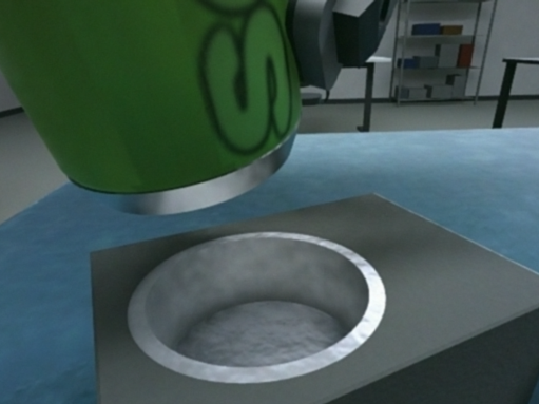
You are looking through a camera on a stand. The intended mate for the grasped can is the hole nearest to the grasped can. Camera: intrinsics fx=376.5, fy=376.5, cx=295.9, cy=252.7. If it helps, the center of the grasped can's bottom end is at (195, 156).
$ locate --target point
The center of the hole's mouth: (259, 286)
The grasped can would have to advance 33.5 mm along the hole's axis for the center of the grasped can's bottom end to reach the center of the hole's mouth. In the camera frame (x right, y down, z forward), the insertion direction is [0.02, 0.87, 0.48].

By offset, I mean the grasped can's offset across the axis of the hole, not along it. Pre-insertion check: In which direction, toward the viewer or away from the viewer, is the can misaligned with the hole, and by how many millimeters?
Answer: Away from the viewer, 9.9 mm
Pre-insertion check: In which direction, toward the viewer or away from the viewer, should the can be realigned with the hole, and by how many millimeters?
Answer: Toward the viewer, 9.9 mm
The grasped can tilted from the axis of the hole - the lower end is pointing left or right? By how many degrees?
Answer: 9° right
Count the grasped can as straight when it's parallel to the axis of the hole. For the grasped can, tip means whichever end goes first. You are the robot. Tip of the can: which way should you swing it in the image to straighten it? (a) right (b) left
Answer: b
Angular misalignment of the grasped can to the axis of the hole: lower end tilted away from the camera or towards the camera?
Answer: Away
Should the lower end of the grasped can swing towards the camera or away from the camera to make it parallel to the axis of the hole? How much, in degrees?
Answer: 11° towards
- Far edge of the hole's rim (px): (249, 238)
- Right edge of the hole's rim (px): (362, 273)
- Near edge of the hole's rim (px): (276, 365)
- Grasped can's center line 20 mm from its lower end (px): (165, 70)
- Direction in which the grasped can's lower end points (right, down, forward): [0.13, 0.74, 0.66]
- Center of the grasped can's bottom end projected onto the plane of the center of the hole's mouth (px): (212, 272)
